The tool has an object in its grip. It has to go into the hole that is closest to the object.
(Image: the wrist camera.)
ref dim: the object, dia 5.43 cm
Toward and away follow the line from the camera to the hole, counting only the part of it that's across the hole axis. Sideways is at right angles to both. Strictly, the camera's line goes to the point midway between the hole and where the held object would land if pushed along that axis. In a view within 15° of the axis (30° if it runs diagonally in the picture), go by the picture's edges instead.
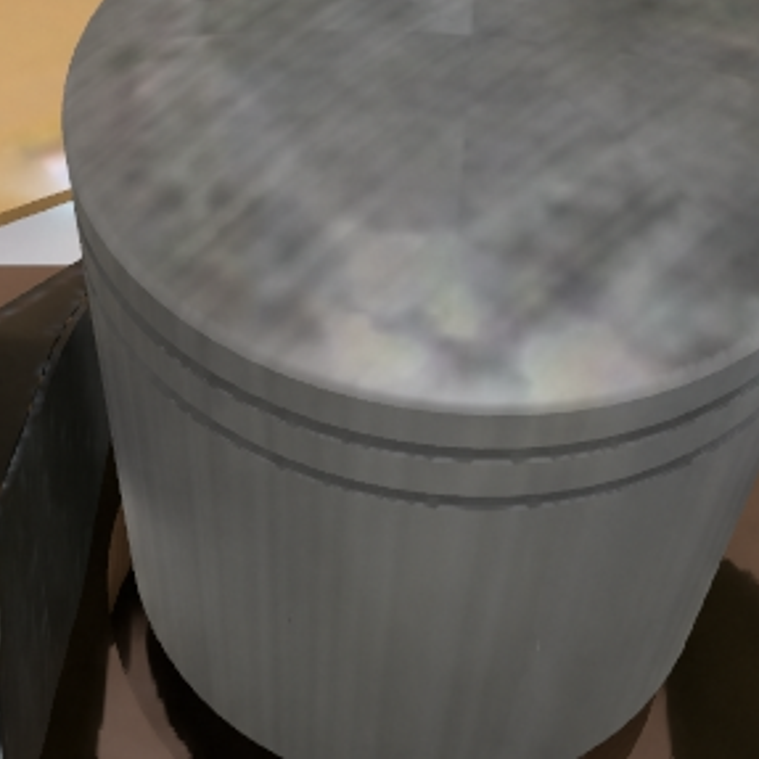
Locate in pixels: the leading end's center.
(415, 513)
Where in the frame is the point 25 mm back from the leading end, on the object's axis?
(433, 350)
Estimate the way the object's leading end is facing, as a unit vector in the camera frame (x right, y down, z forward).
[0.00, 0.66, 0.75]
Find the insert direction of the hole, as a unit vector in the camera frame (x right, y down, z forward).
[-0.13, 0.58, 0.81]
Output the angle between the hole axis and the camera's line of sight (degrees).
26.5
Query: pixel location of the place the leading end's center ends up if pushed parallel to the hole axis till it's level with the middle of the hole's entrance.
(398, 551)
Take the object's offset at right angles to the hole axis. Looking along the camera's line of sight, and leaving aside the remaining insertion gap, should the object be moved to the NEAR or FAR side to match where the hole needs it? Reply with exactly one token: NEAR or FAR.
NEAR
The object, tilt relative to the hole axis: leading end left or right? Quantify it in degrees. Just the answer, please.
8.8 degrees right
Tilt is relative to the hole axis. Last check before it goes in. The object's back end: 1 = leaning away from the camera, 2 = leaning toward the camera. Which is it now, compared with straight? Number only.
1
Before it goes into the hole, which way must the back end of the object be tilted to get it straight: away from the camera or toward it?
The back end must be tilted 2.1° toward the camera.
